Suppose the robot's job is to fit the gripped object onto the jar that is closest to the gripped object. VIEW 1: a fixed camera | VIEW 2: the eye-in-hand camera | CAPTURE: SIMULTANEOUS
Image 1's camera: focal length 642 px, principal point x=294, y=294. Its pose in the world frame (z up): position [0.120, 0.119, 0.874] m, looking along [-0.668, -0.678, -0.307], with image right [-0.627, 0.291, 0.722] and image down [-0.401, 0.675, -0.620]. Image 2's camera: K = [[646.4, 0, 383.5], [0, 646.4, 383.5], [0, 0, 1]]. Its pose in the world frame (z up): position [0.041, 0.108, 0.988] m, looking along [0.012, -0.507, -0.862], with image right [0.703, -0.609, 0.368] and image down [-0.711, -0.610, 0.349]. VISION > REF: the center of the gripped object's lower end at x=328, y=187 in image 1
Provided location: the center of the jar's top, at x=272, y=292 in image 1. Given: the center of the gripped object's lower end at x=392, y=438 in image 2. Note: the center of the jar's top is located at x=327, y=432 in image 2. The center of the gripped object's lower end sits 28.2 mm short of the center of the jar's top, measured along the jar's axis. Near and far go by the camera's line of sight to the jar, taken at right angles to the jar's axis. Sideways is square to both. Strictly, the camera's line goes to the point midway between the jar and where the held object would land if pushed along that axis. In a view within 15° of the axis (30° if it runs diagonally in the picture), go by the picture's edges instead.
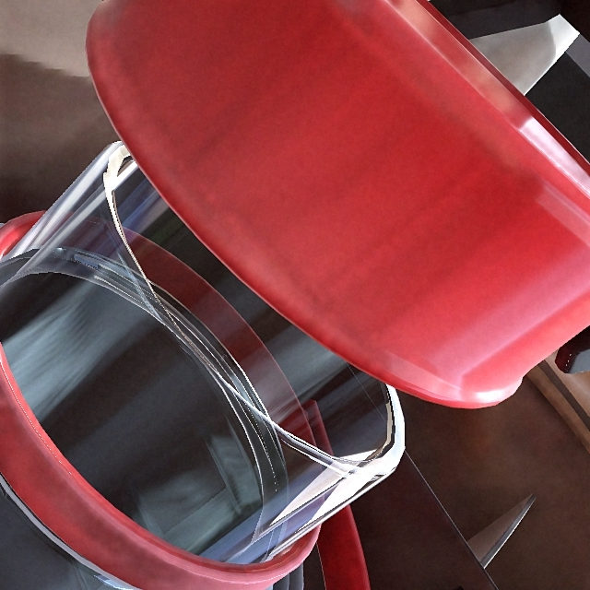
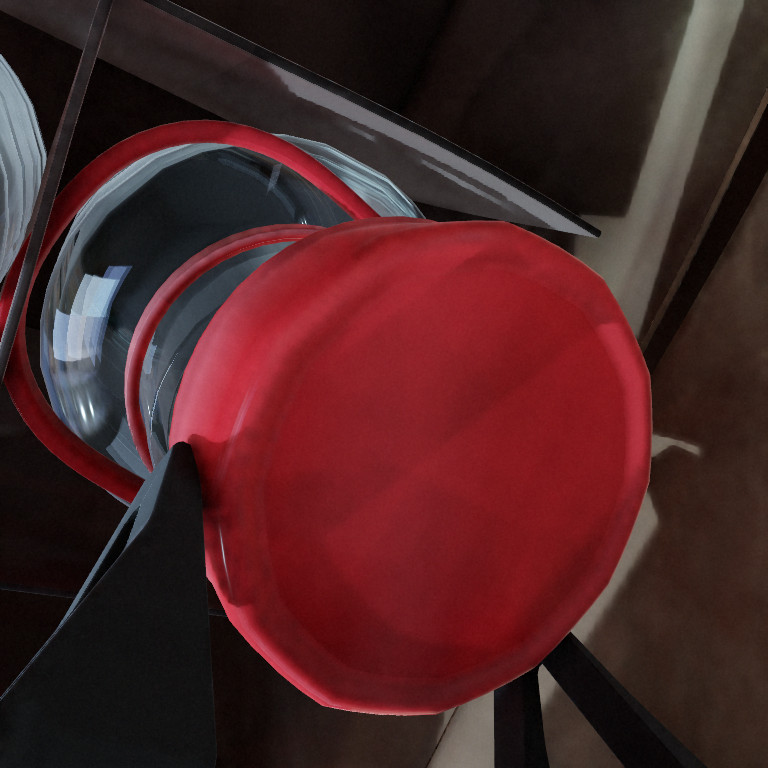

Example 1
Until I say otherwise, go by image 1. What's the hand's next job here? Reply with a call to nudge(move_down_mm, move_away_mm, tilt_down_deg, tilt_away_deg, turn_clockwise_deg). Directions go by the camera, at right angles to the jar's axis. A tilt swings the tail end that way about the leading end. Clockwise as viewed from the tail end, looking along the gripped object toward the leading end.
nudge(9.0, 9.7, 5, 9, 0)
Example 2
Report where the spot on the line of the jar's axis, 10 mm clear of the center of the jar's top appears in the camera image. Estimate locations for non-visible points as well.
x=302, y=265
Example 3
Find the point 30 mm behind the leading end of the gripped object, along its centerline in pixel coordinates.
x=432, y=74
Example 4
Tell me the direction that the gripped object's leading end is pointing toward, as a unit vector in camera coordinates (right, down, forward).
[-0.62, 0.63, 0.46]
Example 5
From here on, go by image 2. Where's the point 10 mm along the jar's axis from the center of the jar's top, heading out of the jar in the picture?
x=338, y=447
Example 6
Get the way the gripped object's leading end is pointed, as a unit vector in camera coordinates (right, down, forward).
[-0.44, -0.19, 0.88]
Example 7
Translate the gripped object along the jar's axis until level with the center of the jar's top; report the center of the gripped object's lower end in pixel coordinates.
x=356, y=398
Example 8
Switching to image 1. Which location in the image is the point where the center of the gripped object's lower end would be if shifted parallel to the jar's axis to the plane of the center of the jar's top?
x=235, y=272
